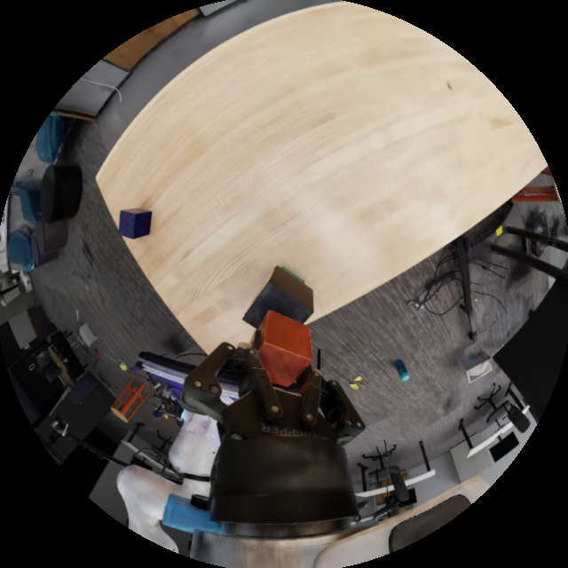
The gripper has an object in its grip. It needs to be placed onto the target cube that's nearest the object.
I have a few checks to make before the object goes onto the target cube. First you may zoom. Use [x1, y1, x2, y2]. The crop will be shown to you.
[210, 240, 370, 400]
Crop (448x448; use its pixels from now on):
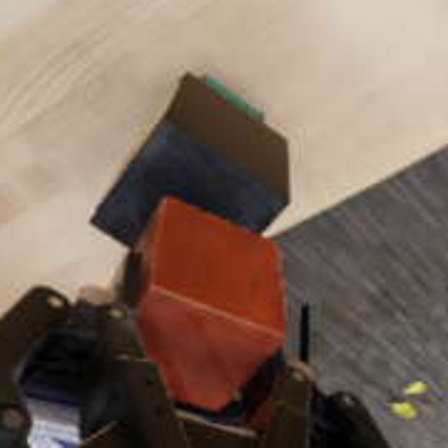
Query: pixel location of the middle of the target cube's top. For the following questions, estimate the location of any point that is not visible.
(185, 214)
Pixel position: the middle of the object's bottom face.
(195, 262)
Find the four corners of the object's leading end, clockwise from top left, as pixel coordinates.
(164, 193), (279, 241), (221, 319), (116, 279)
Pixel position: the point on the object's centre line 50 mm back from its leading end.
(188, 355)
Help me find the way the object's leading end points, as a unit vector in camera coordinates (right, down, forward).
[0.03, -0.43, 0.90]
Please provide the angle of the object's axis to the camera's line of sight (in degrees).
40°
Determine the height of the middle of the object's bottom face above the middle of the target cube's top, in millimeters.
25.5 mm
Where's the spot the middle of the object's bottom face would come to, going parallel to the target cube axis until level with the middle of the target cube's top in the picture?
(202, 229)
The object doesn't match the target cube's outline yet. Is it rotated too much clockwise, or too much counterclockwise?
It's rotated too much counterclockwise.
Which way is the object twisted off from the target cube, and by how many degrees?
Counterclockwise, 8°
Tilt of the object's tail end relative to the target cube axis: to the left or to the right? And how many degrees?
Right, 6°
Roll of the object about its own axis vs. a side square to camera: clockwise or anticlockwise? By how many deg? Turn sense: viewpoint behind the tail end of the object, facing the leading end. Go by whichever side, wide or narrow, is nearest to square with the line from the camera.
Clockwise, 23°
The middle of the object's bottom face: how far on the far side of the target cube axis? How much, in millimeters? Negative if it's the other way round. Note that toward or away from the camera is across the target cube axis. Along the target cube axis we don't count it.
+5.4
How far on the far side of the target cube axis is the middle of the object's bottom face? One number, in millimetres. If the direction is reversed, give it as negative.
+5.4
